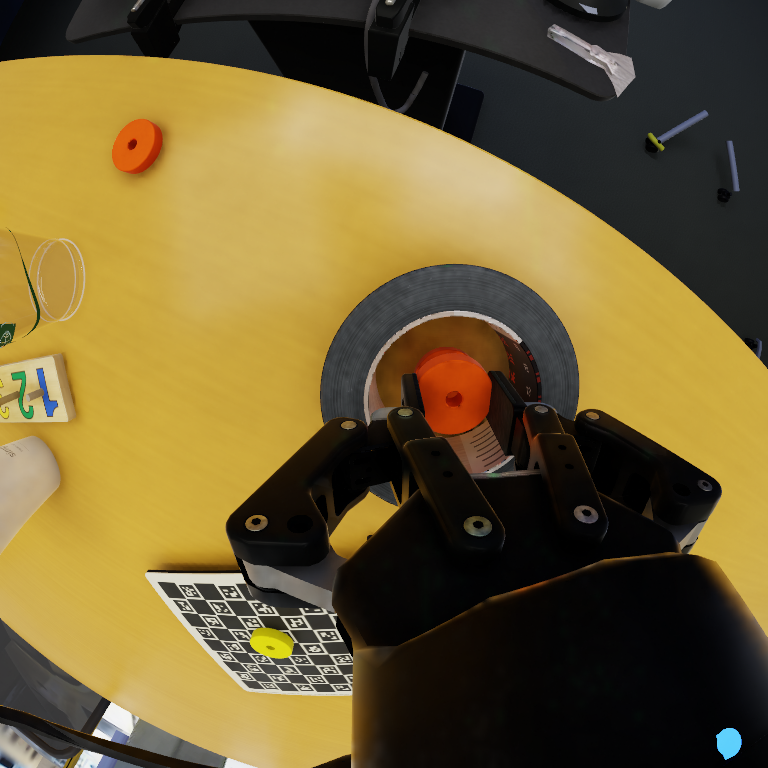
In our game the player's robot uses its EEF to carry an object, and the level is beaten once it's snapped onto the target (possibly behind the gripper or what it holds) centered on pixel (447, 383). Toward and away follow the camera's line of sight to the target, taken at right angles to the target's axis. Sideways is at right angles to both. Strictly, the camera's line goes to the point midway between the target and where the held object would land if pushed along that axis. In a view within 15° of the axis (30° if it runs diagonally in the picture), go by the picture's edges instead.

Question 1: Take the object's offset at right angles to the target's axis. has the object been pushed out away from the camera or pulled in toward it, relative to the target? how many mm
pulled in toward the camera, 5 mm
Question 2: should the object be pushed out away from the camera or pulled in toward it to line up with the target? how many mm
pushed out away from the camera, 5 mm
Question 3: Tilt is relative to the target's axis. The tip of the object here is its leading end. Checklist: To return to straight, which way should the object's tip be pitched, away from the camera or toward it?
The tip should be pitched 9.0° away from the camera.
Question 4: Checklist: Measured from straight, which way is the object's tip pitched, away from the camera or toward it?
The tip is pitched 9.0° toward the camera.
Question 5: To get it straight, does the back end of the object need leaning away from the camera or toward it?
Toward the camera
